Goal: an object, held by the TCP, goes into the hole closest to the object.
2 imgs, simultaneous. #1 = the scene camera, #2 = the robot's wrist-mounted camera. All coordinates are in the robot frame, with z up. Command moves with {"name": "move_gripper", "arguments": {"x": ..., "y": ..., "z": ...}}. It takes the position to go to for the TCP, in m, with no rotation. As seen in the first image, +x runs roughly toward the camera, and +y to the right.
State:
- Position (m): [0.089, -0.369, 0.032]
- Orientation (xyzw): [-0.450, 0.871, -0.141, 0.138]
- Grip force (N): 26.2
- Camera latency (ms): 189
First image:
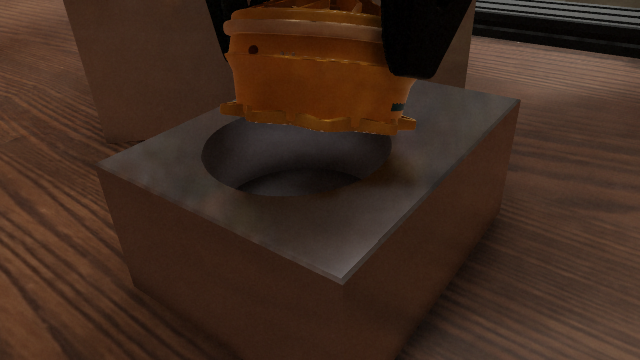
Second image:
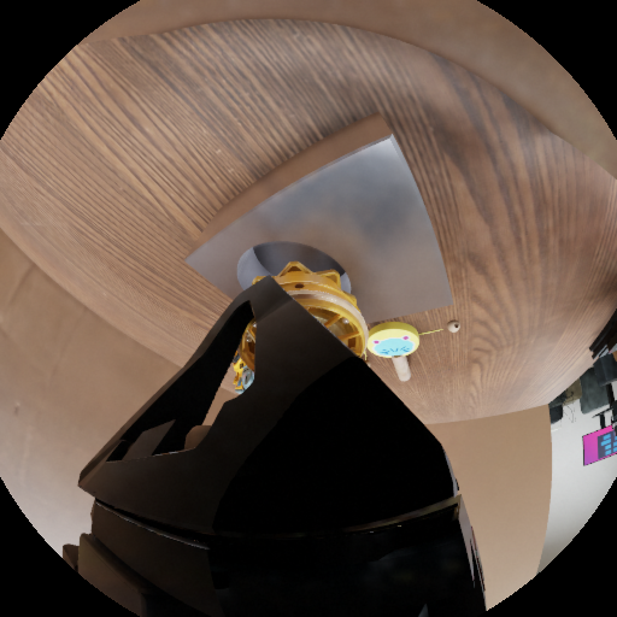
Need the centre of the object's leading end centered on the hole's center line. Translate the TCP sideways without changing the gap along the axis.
{"name": "move_gripper", "arguments": {"x": 0.086, "y": -0.376, "z": 0.032}}
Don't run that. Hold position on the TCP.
{"name": "move_gripper", "arguments": {"x": 0.089, "y": -0.369, "z": 0.032}}
